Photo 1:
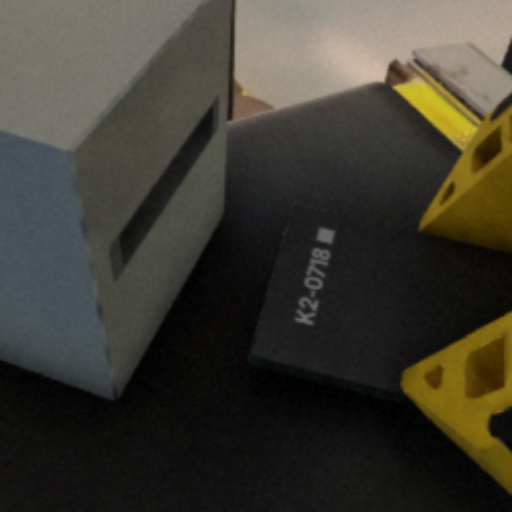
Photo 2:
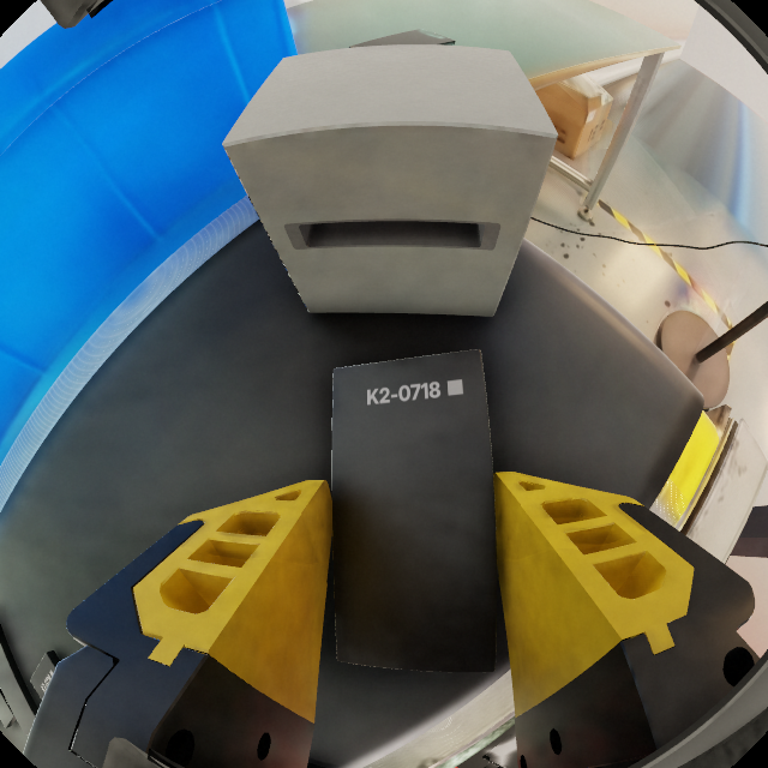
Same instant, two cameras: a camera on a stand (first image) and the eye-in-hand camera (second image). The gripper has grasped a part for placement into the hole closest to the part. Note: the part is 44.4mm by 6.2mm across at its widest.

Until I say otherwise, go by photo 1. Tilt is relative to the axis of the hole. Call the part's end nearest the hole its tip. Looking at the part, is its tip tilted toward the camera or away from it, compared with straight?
toward
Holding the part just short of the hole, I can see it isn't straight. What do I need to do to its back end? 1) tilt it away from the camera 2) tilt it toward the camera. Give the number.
2
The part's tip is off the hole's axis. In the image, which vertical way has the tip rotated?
Down
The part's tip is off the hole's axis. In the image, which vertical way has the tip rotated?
Down
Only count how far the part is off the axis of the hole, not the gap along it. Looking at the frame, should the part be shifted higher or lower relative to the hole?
Higher
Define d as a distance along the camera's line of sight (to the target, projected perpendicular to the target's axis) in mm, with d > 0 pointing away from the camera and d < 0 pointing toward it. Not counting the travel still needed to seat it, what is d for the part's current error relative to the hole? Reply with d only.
23.3
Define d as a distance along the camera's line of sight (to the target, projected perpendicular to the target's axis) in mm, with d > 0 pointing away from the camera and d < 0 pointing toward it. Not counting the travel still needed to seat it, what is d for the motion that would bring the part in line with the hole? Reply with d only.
-23.3
